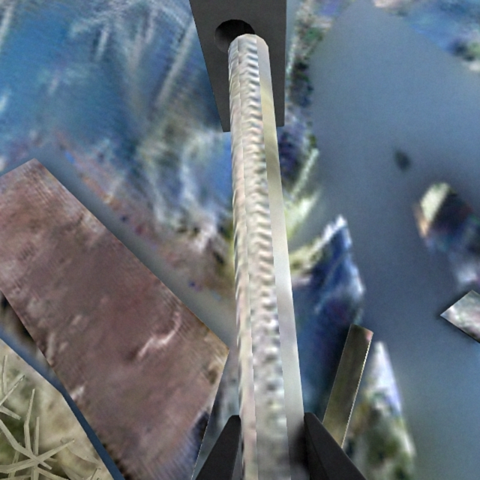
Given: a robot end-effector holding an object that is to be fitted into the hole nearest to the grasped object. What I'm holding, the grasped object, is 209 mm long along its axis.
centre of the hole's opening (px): [234, 38]
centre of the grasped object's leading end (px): [248, 52]
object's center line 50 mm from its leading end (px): [253, 142]
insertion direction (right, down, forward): [-0.04, -0.95, 0.31]
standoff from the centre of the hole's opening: 11 mm
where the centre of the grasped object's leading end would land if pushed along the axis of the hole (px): [247, 33]
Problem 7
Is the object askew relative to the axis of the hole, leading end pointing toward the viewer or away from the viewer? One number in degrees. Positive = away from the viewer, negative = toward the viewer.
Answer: 6
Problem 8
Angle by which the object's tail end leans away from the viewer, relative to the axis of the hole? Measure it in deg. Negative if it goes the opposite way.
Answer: -6
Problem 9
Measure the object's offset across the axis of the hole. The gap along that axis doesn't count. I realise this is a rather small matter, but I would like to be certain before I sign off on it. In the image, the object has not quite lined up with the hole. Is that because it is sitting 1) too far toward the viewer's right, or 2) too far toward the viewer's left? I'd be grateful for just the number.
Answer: 1
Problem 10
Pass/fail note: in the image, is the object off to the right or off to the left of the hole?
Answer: Off to the right
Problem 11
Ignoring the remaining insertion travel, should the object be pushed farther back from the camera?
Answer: Yes.
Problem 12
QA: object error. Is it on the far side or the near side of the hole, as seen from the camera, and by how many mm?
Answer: Near side, 2 mm
